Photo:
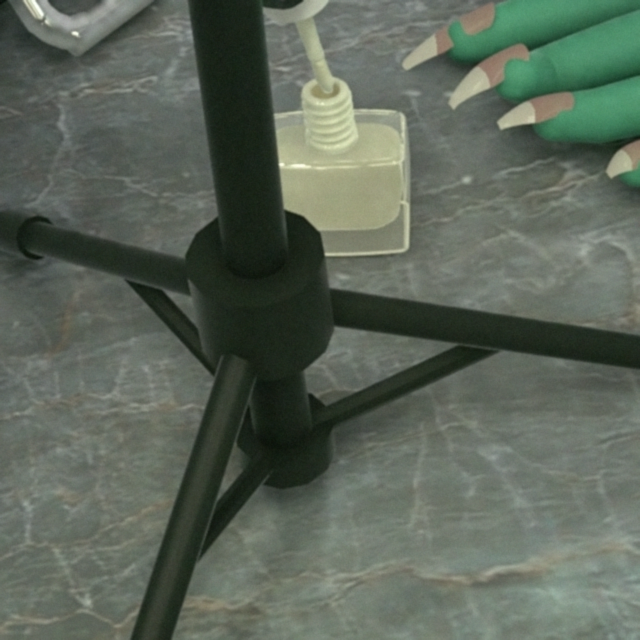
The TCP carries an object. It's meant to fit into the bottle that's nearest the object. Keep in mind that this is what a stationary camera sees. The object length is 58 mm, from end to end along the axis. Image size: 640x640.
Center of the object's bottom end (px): [328, 90]
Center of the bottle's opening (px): [325, 90]
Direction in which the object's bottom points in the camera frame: [0.26, 0.65, 0.71]
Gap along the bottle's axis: 0.004 m
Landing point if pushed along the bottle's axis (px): [329, 102]
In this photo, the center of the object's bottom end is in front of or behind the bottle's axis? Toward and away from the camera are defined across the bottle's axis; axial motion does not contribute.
In front
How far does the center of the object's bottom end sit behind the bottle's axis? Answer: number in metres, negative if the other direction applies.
-0.004
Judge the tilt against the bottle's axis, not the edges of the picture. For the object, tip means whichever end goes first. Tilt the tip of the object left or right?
Left
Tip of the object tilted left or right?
Right
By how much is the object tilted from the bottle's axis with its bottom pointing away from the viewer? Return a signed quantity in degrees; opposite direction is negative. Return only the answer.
-1
